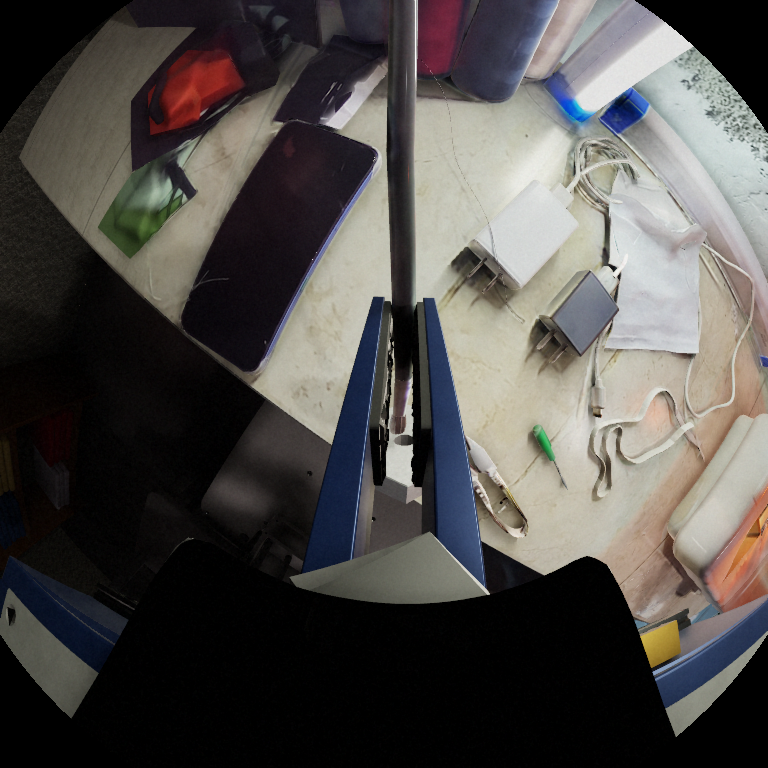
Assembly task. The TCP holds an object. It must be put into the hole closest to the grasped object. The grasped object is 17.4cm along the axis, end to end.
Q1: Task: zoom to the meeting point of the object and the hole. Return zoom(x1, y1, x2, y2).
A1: zoom(350, 370, 450, 470)
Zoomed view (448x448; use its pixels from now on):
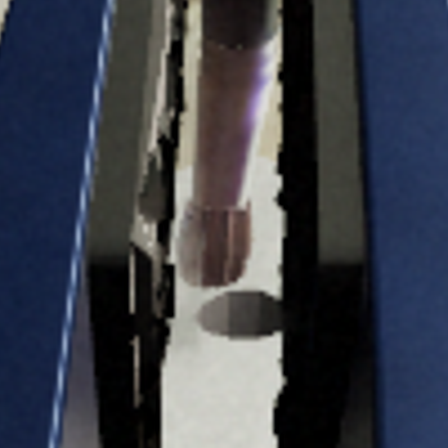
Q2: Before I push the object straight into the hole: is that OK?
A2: Not yet. Tilt the object's rear end 9° away from the viewer, pivoting on its leading end. Move the object 4.1 mm to the right. Then guide it straight in.
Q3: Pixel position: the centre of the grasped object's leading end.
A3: [211, 282]
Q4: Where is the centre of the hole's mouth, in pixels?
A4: [246, 313]
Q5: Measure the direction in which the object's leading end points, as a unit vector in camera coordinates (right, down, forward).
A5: [0.01, 0.63, 0.77]
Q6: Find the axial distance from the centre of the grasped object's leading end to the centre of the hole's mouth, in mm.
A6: 4.8
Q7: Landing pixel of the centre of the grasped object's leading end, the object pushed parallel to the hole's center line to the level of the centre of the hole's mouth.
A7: [210, 309]
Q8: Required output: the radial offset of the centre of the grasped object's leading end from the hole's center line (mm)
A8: 4.1
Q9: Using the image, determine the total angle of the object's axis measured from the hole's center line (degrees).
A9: 9
